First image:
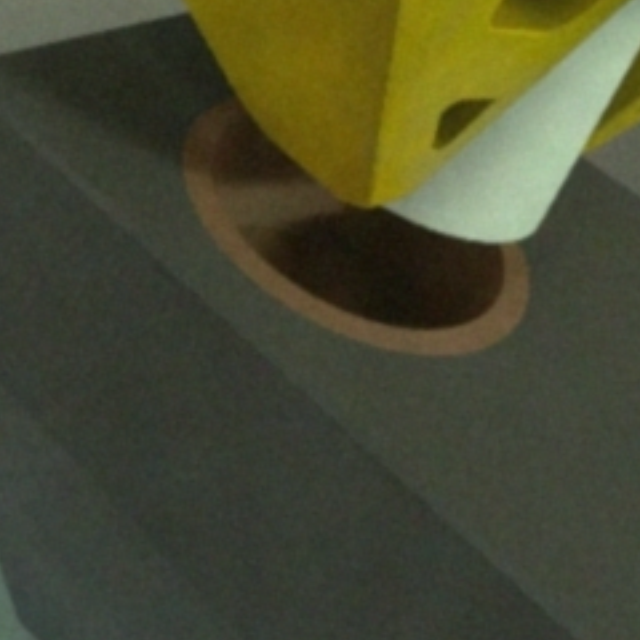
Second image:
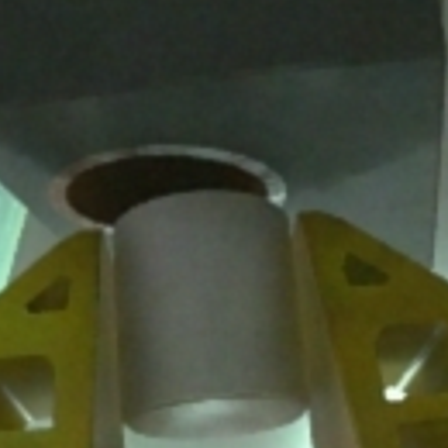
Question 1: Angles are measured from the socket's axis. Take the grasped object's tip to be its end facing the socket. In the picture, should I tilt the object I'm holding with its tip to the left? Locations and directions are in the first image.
Yes
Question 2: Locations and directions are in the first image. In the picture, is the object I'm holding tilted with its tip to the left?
No
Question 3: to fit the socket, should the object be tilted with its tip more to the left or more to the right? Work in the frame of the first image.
left
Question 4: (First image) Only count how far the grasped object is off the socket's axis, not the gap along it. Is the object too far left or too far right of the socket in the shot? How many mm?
Right, 2.2 mm
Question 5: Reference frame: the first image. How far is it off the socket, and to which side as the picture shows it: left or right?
2.2 mm to the right
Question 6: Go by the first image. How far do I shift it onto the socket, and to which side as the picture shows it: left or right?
2.2 mm to the left
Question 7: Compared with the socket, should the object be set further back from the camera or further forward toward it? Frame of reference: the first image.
Further forward
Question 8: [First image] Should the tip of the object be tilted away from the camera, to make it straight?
Yes
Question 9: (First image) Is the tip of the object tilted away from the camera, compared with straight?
No
